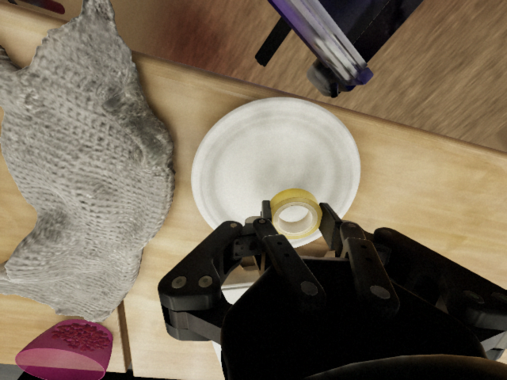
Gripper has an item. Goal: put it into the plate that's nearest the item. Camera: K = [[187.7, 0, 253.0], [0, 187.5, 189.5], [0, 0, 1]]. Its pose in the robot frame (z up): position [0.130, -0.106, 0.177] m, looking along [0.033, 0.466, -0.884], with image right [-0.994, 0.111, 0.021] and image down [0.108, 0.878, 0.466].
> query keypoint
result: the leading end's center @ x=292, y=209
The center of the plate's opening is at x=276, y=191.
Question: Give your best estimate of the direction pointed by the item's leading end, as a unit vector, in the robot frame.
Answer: [-0.06, -0.04, -1.00]

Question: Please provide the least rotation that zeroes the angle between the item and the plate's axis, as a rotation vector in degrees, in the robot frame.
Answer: [2, -3, 0]

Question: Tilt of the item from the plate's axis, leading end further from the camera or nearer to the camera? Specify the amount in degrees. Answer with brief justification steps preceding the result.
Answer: If it were straight, the item would be seen about 36° from end-on
It's seen about 37° from end-on
Its rear end leans 37 - 36 = 1° further from the camera, so its leading end points nearer to the camera
Answer: Nearer, 1 degree

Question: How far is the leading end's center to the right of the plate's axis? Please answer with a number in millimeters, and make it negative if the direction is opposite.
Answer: +9.1

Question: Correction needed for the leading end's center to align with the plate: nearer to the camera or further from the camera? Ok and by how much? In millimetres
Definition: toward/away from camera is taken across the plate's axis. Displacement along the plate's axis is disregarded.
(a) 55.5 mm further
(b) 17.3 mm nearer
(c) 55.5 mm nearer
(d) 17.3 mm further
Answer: b

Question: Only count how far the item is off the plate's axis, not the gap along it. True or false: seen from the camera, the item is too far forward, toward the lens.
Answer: False

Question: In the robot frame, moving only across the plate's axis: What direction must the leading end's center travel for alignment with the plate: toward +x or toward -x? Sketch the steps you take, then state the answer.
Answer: Move to the right ≈ -9.1 mm, along [-0.97, -0.23, 0.00]
Move further from the camera ≈ -17.3 mm, along [-0.23, 0.97, 0.00]
x: -9.1 × -0.97 + -17.3 × -0.23 = 12.8 mm
Answer: +x

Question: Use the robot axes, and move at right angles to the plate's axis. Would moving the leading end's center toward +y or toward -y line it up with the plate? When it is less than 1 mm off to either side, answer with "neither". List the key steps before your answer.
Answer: Move to the right ≈ -9.1 mm, along [-0.97, -0.23, 0.00]
Move further from the camera ≈ -17.3 mm, along [-0.23, 0.97, 0.00]
y: -9.1 × -0.23 + -17.3 × 0.97 = -14.7 mm
Answer: -y
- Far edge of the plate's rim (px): x=293, y=244
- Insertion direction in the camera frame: [-0.02, -0.47, 0.88]
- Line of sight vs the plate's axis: 29 degrees
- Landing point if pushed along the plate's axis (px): x=290, y=203
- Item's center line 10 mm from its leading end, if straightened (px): x=294, y=216
